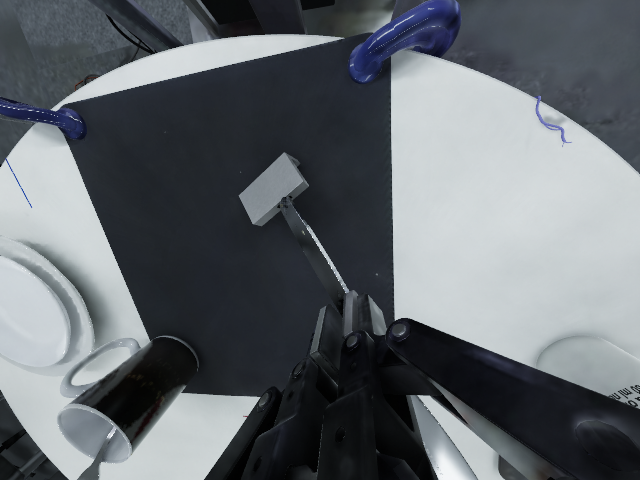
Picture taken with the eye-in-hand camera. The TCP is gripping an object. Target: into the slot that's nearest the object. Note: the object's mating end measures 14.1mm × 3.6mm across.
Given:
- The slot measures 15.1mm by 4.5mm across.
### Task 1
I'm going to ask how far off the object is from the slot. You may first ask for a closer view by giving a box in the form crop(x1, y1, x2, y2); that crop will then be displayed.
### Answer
crop(220, 150, 320, 250)
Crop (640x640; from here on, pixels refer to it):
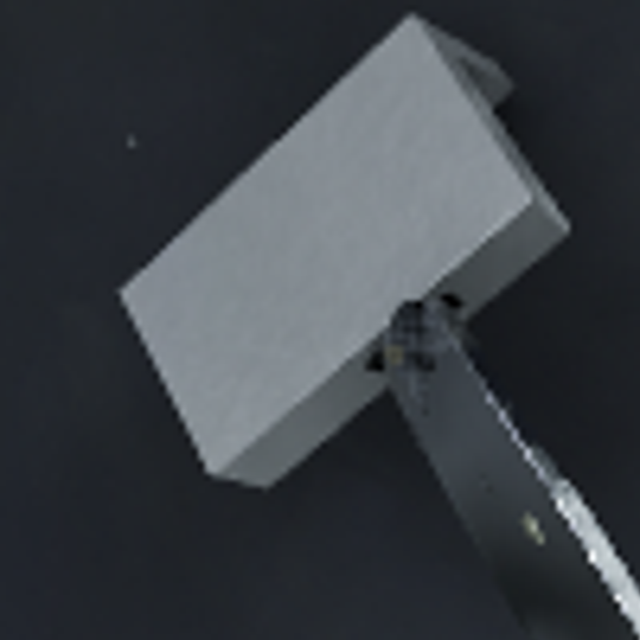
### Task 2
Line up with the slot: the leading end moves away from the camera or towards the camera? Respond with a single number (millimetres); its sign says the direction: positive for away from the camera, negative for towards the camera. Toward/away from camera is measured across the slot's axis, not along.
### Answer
7
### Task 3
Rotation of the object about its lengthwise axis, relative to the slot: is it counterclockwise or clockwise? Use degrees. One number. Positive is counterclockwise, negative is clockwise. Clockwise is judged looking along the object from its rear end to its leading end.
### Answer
23
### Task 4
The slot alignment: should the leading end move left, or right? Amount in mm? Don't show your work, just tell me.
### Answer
0 mm
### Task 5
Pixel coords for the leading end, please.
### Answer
[402, 317]
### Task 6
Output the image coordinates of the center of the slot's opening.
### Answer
[414, 334]
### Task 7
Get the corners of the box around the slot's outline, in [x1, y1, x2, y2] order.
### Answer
[361, 291, 466, 374]
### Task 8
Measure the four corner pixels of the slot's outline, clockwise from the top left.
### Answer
[361, 365], [447, 291], [466, 302], [381, 374]
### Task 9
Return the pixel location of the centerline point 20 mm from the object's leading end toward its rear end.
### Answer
[477, 440]
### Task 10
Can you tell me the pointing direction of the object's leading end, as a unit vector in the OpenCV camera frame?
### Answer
[-0.51, -0.80, 0.33]
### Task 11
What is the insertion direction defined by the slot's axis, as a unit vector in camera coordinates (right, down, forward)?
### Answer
[-0.50, -0.81, 0.31]
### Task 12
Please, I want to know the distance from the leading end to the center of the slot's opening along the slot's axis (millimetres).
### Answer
1
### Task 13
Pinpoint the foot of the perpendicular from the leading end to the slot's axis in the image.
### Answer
[418, 342]
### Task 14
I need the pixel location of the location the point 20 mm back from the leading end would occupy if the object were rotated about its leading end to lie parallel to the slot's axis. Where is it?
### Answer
[476, 443]
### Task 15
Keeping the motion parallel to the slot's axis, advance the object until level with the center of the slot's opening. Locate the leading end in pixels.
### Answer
[397, 308]
